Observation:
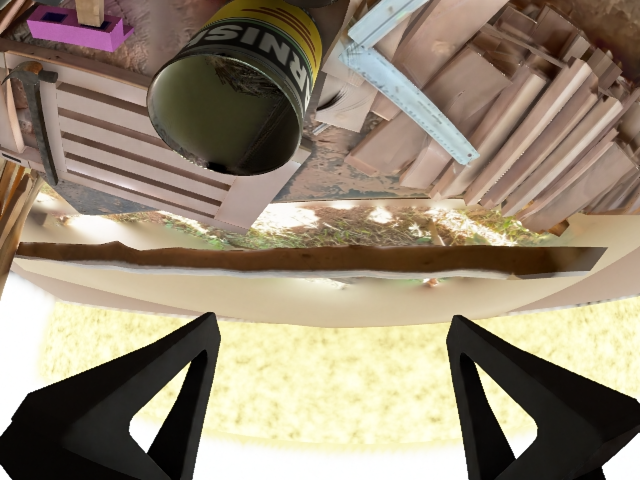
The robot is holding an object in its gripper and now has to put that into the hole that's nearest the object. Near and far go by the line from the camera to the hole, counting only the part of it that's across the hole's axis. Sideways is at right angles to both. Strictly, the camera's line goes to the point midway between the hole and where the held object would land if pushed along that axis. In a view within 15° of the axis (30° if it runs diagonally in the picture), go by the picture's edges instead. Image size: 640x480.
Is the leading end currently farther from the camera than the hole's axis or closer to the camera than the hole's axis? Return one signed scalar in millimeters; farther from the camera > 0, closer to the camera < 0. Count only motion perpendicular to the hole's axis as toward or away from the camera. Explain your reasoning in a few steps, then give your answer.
Leading end at [91, 21], hole at [95, 23]
Gap along the axis ≈ 3.2 mm
Pushed straight in, it lands at [91, 23]
Its miss has a component of 1.6 px farther from the camera
Scale that way ≈ 0.46 px/mm
Offset = 1.6 / 0.46 = 3.5 mm
So: 3.5
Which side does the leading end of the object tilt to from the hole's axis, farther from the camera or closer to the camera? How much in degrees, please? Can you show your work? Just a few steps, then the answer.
If it were straight, the object would be seen about 49° from end-on
It's seen about 37° from end-on
Its rear end leans 49 - 37 = 12° closer to the camera, so its leading end points farther from the camera
So: 12° farther
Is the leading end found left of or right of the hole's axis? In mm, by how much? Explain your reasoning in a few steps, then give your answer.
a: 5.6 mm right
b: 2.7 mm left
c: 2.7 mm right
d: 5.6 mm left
Leading end at [91, 21], hole at [95, 23]
Gap along the axis ≈ 3.2 mm
Pushed straight in, it lands at [91, 23]
Its miss has a component of 4.2 px left
Scale that way ≈ 0.75 px/mm
Offset = 4.2 / 0.75 = 5.6 mm
So: d
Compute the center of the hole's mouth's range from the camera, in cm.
47.6 cm
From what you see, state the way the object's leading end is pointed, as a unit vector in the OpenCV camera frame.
[-0.54, -0.04, 0.84]
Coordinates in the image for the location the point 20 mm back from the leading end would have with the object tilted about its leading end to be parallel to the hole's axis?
[89, 11]
